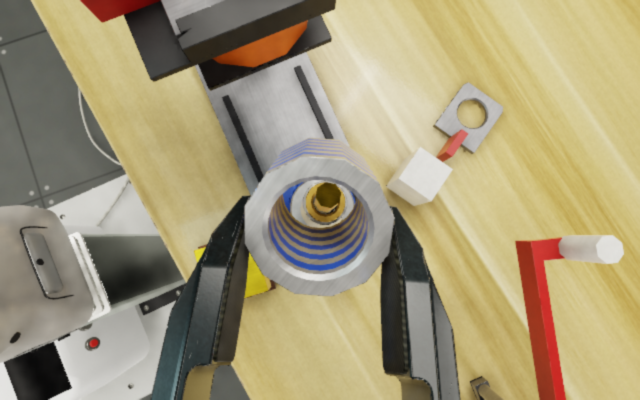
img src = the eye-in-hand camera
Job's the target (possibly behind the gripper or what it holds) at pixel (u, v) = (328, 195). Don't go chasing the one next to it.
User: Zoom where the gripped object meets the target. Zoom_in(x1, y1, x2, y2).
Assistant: zoom_in(250, 110, 410, 270)
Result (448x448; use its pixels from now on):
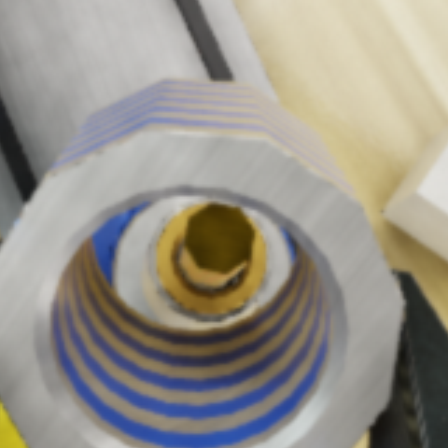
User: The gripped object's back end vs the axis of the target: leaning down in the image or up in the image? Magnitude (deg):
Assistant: Down, 23°
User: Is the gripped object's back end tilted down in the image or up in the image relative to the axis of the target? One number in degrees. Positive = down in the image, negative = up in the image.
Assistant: 23
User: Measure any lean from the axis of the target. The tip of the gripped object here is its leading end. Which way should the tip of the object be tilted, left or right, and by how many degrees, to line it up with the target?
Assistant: Left, 2 degrees
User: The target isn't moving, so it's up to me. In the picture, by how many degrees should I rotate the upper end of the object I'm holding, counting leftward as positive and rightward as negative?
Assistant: -2°
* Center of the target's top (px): [219, 238]
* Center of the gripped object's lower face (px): [195, 230]
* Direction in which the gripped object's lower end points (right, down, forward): [0.01, -0.30, 0.96]
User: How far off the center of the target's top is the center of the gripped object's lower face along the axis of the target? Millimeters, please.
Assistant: Can't tell exactly from nearly end-on: probably 0 to 12 mm. A look from the side would help.
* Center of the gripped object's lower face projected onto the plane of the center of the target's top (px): [194, 237]
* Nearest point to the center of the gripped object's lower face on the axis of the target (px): [223, 231]
